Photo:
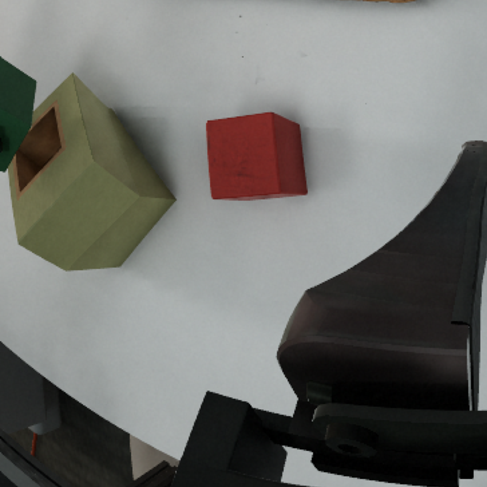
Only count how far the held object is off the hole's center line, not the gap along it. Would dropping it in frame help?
Yes

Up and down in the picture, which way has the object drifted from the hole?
Up

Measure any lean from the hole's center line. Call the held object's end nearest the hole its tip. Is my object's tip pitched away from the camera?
No.

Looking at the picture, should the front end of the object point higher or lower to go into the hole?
lower

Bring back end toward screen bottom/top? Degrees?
Toward screen top, 11°

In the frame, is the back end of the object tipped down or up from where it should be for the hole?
down
